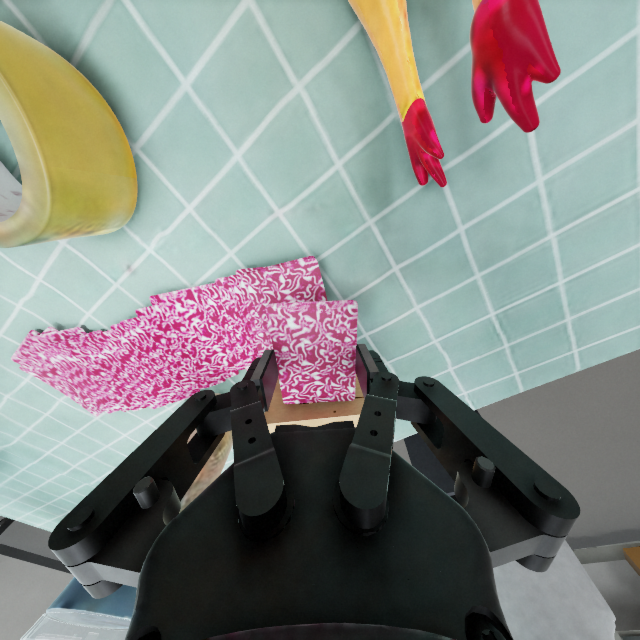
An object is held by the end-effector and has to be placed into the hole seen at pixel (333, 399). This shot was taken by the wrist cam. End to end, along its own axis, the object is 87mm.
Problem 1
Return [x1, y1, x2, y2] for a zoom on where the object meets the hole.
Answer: [220, 280, 390, 450]
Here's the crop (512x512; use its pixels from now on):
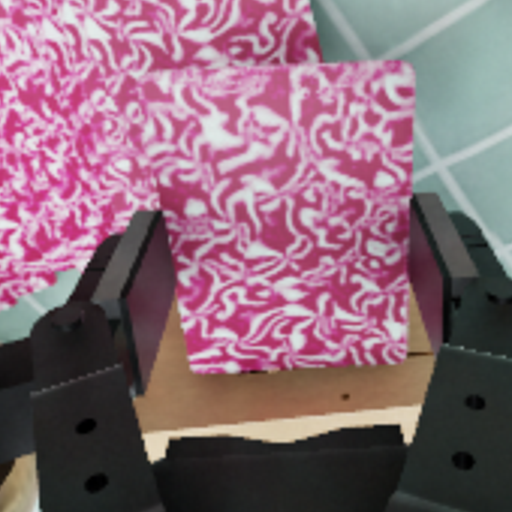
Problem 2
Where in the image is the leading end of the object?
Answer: (299, 368)
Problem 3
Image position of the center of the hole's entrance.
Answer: (342, 360)
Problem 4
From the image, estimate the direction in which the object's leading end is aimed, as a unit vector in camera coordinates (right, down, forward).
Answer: [0.06, 0.88, 0.47]
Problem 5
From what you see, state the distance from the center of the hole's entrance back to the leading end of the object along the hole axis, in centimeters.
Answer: 0.30 cm
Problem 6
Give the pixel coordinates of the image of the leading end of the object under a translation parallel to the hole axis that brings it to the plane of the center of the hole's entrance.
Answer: (300, 376)
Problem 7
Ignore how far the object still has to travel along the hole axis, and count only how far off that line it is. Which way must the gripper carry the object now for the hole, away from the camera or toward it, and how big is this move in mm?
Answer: Away from the camera, 2.9 mm.
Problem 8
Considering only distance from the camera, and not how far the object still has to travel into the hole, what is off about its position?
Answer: It is too close to the camera
